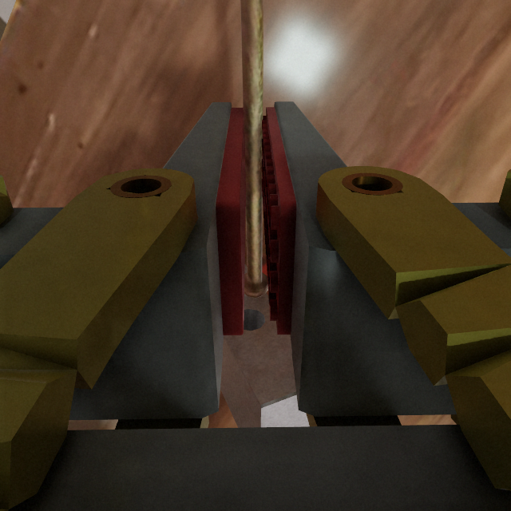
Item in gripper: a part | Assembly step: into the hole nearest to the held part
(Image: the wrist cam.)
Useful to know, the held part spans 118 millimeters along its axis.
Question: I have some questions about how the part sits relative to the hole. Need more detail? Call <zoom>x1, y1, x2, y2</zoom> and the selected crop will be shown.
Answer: <zoom>110, 180, 310, 380</zoom>
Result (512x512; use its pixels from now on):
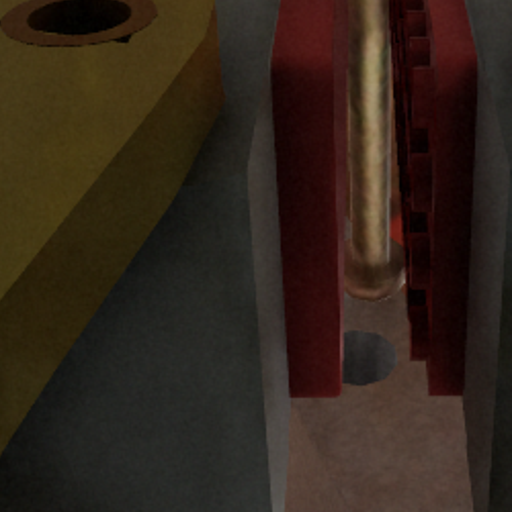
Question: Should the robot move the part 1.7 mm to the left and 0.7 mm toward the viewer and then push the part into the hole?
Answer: No. Tilt the part's back end 7° away from the viewer, pivoting on its leading end. Then make that move, and slide it straight in.
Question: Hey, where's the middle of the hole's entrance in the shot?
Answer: x=357, y=357
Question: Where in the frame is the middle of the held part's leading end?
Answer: x=371, y=281
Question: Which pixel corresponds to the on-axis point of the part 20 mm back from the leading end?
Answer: x=369, y=154
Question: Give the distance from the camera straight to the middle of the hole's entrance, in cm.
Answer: 14.4 cm
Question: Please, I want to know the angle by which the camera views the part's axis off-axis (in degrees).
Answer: 44
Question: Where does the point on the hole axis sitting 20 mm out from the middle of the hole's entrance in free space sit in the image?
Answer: x=356, y=231
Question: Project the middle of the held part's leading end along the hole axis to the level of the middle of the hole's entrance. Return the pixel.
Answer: x=370, y=353
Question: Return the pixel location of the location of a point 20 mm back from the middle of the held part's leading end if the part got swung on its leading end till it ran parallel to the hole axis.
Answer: x=371, y=142
